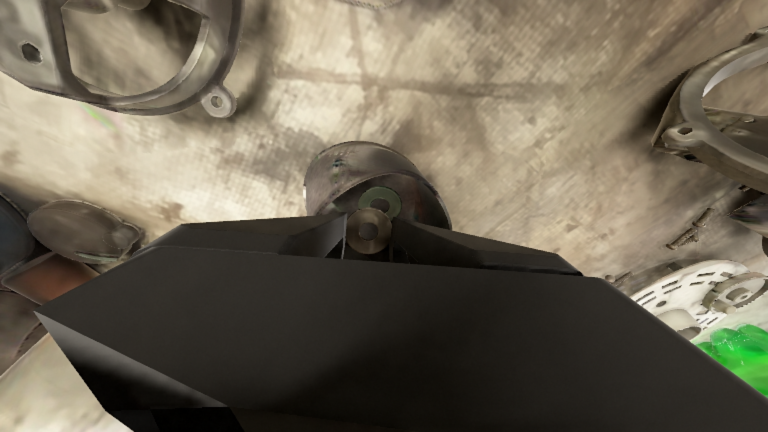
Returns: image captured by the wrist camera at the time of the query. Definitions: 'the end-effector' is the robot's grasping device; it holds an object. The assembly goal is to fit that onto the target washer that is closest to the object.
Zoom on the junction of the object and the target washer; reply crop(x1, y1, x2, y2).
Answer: crop(280, 120, 410, 250)
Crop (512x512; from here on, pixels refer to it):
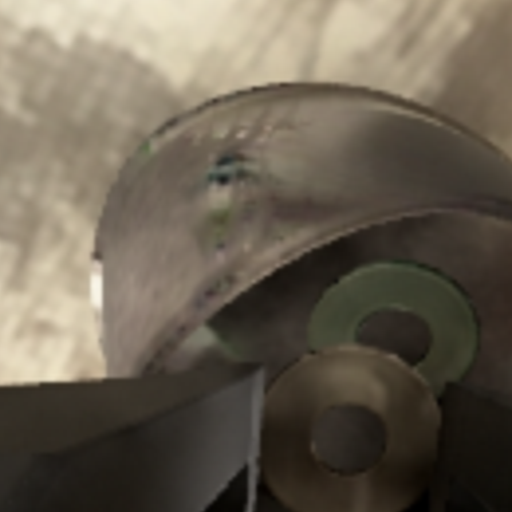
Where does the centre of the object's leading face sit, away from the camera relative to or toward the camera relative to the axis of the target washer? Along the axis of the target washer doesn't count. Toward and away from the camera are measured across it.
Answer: toward
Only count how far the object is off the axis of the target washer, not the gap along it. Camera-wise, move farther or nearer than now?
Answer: Farther
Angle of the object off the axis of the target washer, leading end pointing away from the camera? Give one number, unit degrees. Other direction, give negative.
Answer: 20
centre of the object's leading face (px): [349, 435]
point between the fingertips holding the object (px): [350, 421]
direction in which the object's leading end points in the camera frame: [-0.08, -0.24, 0.97]
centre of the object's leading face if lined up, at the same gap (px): [405, 449]
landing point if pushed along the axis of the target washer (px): [347, 328]
